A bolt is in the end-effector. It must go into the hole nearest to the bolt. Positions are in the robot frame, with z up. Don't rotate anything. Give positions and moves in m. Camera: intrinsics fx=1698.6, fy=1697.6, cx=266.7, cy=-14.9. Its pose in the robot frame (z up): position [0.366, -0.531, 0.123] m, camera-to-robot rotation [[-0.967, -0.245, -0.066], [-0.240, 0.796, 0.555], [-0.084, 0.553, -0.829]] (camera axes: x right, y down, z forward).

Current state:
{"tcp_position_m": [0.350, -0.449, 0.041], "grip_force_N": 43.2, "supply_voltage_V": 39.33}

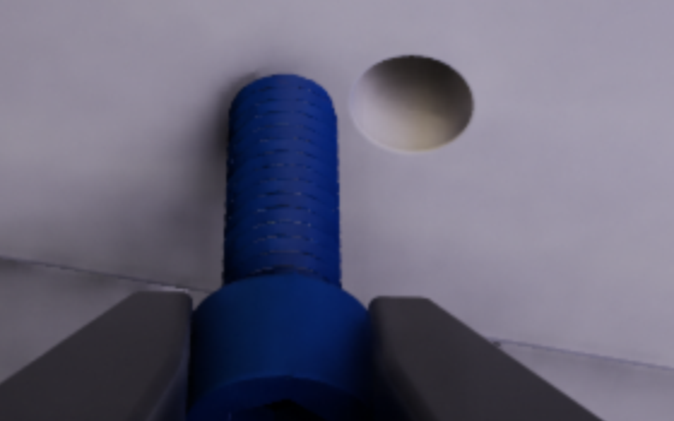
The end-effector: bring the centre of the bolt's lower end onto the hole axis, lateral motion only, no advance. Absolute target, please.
[0.341, -0.451, 0.041]
